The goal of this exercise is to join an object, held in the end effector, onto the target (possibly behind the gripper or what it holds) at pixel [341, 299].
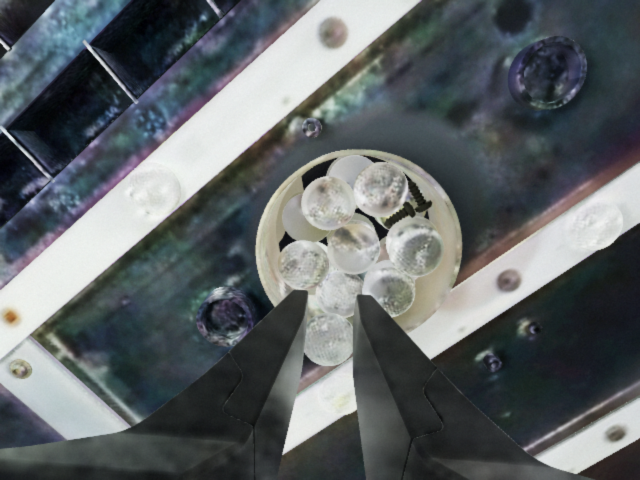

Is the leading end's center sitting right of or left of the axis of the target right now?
Left
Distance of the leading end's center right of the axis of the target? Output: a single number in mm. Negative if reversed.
-4.7
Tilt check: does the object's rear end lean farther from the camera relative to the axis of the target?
No
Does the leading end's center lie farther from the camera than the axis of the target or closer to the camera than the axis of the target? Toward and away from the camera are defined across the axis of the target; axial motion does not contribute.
Farther
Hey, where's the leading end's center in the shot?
(328, 338)
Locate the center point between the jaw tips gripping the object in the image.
(328, 308)
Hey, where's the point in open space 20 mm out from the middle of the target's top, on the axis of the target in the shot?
(345, 333)
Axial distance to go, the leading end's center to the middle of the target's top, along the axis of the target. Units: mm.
8.2 mm
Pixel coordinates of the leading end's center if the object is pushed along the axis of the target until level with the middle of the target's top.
(327, 324)
